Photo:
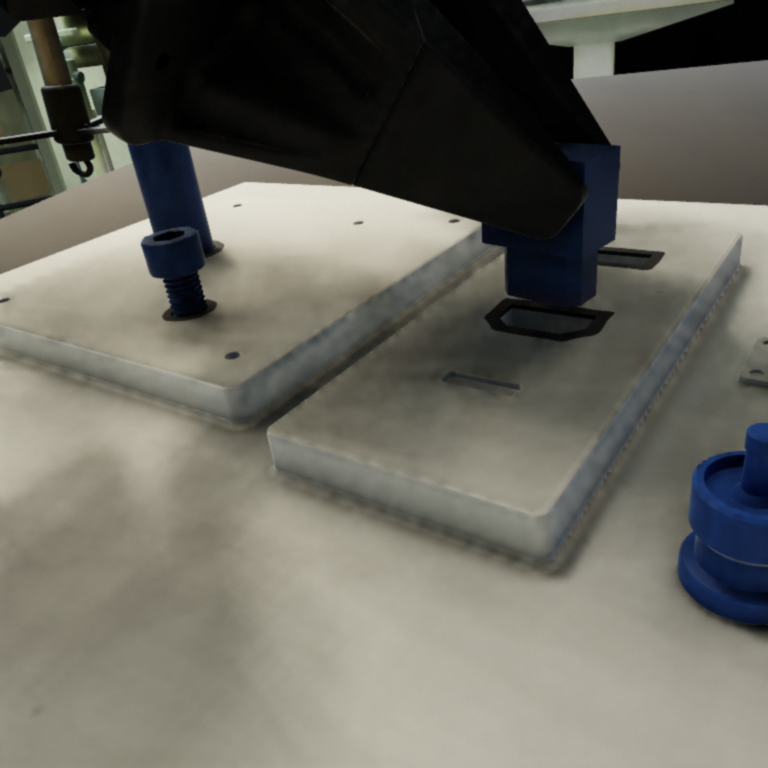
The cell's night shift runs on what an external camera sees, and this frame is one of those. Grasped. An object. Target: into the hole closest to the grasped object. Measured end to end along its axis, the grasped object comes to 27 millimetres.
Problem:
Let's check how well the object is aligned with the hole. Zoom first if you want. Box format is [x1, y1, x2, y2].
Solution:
[460, 200, 630, 370]
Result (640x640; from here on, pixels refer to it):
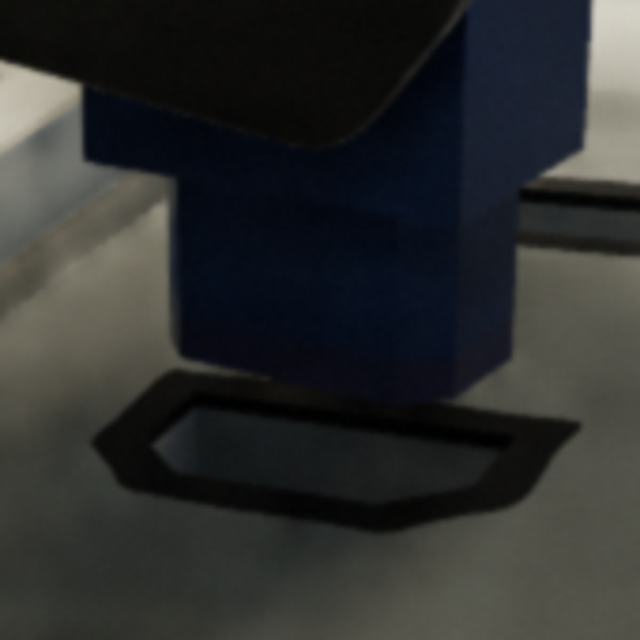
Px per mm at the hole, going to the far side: 8.0
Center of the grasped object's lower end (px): [326, 354]
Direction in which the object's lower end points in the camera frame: [0.11, 0.87, 0.49]
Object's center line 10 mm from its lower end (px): [328, 164]
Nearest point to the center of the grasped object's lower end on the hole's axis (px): [311, 336]

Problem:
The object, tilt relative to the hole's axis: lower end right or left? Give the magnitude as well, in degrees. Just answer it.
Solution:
1° left
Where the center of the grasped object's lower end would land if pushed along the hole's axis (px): [327, 468]

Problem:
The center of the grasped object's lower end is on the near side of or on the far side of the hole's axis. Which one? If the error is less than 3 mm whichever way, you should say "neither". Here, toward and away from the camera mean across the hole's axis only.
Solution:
neither
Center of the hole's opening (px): [312, 449]

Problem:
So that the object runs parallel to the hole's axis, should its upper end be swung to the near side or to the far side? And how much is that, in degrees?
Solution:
0°

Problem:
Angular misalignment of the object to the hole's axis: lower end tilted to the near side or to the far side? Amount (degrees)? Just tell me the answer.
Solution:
0°
